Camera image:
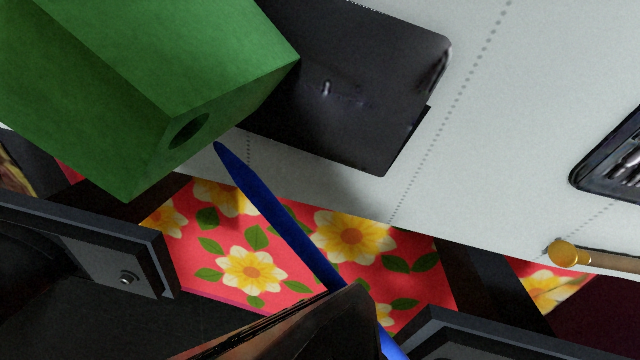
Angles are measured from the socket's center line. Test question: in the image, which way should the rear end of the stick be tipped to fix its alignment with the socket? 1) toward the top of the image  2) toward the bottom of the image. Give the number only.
1
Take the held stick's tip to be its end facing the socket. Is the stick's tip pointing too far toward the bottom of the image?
No
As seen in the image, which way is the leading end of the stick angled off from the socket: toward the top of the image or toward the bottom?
top
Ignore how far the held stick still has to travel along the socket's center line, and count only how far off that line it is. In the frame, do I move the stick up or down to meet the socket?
down
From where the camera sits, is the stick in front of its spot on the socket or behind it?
behind
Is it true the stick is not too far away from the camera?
No
